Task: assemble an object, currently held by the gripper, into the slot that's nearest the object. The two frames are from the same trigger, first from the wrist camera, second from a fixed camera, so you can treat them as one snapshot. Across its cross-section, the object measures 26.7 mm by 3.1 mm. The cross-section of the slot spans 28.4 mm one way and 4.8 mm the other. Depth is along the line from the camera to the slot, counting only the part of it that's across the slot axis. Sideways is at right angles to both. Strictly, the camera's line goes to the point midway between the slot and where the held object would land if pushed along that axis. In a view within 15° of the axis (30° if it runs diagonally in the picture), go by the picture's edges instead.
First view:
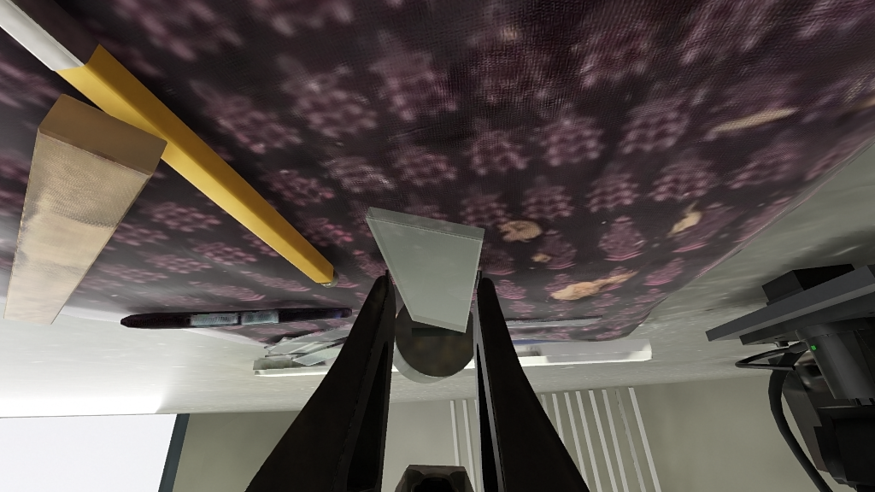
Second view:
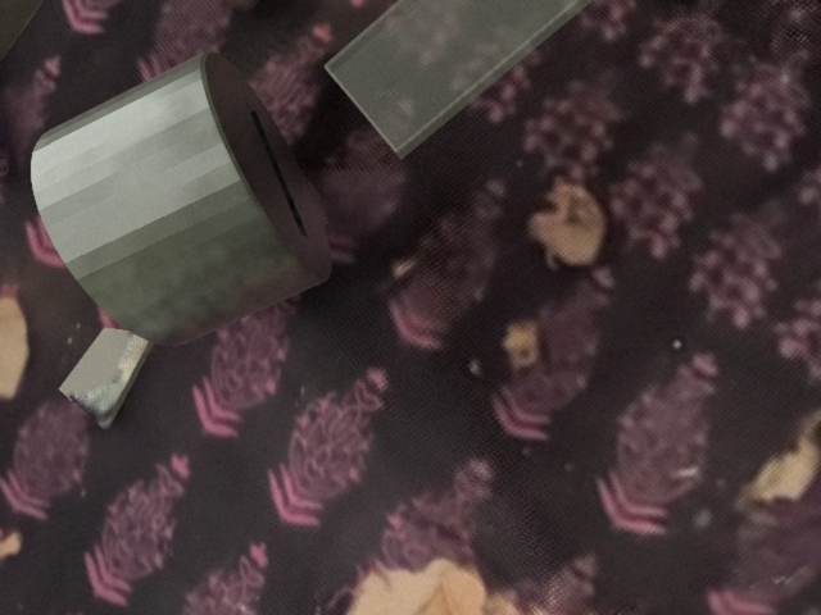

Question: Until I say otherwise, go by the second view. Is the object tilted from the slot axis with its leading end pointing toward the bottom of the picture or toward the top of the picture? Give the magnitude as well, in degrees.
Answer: down, 14 degrees

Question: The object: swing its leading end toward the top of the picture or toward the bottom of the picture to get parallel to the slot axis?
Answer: up

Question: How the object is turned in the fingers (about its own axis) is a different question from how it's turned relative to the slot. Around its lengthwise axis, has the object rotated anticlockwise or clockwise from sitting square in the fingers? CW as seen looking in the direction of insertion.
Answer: clockwise

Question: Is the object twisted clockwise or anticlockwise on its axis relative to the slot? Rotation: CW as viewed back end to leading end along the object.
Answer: clockwise

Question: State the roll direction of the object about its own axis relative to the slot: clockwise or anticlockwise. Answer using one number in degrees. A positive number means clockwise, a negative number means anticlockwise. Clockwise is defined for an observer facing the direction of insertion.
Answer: 17

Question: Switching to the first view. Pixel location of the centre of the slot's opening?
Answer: (437, 331)

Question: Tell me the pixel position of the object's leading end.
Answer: (439, 323)

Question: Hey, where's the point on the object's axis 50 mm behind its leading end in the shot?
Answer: (434, 294)

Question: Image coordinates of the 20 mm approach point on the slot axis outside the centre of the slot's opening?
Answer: (446, 322)

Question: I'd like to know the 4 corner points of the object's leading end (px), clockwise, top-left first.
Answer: (414, 314), (466, 326), (465, 332), (412, 320)

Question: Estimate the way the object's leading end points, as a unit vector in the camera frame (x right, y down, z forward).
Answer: [0.04, 0.42, 0.91]

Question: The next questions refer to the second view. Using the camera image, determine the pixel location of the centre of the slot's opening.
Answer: (277, 170)

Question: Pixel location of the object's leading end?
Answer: (360, 111)

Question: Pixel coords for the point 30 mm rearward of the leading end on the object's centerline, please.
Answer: (484, 6)

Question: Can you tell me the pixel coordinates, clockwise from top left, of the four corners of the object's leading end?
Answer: (323, 65), (395, 152), (401, 160), (330, 75)

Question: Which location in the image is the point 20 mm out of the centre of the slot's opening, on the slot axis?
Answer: (369, 127)

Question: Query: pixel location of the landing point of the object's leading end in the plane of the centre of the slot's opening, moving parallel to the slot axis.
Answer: (270, 154)

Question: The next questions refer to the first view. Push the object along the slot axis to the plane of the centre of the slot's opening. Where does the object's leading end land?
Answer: (431, 332)

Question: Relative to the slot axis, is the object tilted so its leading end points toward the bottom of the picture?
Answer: no

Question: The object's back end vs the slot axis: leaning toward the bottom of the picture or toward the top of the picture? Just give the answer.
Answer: down
